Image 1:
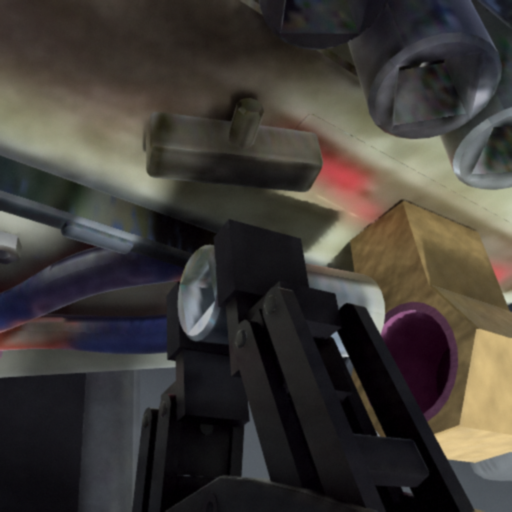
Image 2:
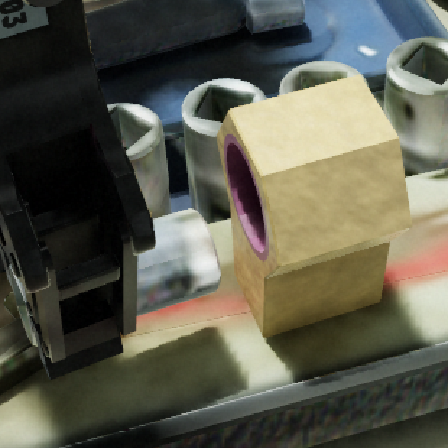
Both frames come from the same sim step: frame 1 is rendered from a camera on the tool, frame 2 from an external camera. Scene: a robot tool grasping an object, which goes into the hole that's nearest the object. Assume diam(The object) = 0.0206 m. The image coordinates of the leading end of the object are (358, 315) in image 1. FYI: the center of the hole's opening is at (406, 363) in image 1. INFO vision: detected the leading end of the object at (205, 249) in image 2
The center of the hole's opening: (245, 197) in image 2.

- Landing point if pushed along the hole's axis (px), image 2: (249, 236)
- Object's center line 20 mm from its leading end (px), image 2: (125, 273)
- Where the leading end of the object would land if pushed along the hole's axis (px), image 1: (390, 324)
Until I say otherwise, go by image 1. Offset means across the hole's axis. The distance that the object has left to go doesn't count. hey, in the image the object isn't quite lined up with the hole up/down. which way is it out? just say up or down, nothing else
up
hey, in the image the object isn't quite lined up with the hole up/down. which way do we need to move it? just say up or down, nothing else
down
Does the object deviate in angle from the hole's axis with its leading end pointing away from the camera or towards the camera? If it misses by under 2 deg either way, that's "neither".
neither
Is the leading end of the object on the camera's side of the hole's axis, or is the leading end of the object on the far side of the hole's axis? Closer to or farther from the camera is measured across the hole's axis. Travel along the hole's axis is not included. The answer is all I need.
Far side
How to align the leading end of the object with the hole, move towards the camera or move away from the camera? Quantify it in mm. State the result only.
Towards, 8 mm
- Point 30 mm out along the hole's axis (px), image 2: (122, 232)
